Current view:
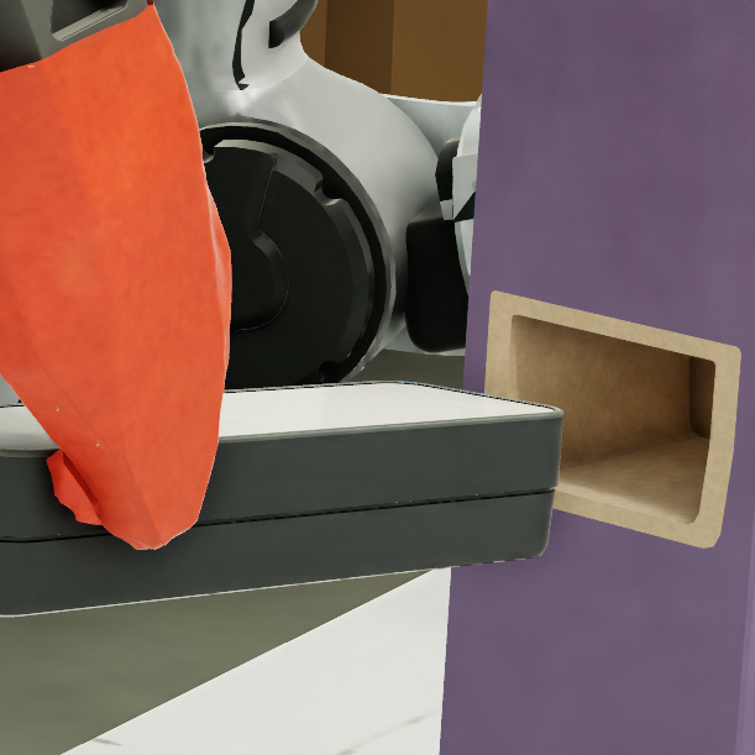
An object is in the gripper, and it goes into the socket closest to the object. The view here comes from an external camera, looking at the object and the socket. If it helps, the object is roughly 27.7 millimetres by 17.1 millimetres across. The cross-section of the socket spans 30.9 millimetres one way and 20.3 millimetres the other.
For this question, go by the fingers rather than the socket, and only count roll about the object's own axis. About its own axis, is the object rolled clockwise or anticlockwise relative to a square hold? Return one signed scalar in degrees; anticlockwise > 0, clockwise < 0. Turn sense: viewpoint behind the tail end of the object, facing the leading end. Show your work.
Across its leading end, its midline runs from [479, 537] to [490, 394]
Square in the fingers, that would run from [489, 538] to [480, 393]
So it's rolled about 10° clockwise
Answer: -10
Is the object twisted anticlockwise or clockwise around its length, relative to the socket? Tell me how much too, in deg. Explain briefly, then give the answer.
Across its leading end, its midline runs from [479, 537] to [490, 394]
Matched to the socket, that would run from [475, 536] to [493, 394]
So it's rolled about 4° anticlockwise
Answer: 4° anticlockwise
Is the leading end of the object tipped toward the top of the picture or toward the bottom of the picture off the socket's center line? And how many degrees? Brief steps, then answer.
Leading end at [484, 466]
50 mm back along its center line: [179, 492]
If it were straight, that would be at [185, 535]
The difference has a component of 43.5 px toward the top of the picture
At about 9.38 px/mm, that's 43.5 / 9.38 = 4.6 mm
Its tail end leans asin(4.6 / 50) = 5° that way, so its leading end points toward the bottom of the picture
Answer: 5° down
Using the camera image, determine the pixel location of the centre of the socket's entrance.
[606, 419]
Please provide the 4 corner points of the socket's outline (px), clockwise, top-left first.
[512, 313], [716, 361], [703, 529], [501, 475]
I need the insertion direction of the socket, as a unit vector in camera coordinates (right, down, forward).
[0.61, -0.12, 0.78]
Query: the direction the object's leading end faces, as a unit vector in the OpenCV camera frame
[0.63, -0.02, 0.78]
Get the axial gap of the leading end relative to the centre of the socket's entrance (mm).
23.7
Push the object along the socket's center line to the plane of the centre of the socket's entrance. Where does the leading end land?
[611, 436]
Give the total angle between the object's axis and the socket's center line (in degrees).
5
